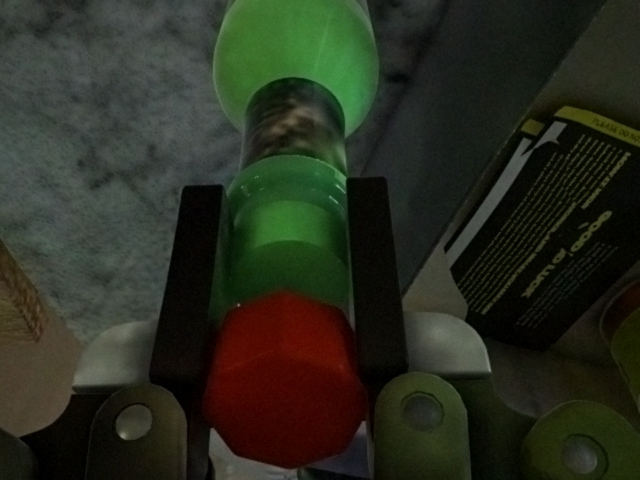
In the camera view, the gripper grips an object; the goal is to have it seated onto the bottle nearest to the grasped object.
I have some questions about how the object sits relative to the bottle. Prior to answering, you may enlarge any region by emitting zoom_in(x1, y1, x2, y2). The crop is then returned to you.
zoom_in(160, 180, 460, 480)
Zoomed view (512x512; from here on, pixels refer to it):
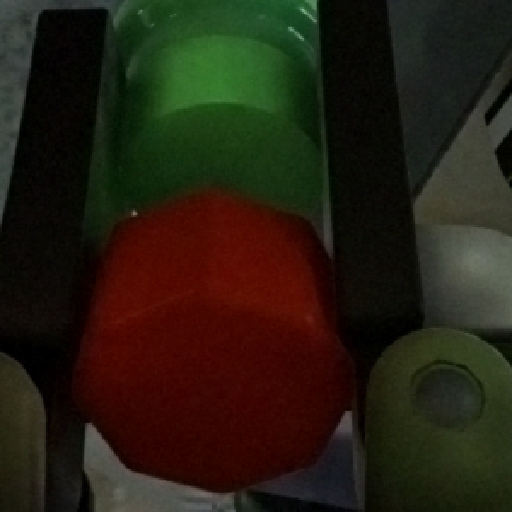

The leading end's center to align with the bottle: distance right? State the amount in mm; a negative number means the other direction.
+0.1

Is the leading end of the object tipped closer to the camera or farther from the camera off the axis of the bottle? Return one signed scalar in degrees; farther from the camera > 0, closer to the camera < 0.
+11

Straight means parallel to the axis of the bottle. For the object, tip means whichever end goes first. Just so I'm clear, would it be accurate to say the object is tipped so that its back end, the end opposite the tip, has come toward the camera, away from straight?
Yes

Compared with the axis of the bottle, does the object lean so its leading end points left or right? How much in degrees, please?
right, 1°
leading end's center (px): (218, 297)
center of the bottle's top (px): (223, 181)
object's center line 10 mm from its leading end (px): (214, 372)
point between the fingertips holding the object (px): (221, 62)
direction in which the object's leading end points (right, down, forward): [-0.01, -0.48, 0.88]
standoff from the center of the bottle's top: 15.5 mm
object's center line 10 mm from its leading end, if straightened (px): (216, 388)
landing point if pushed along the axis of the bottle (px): (222, 182)
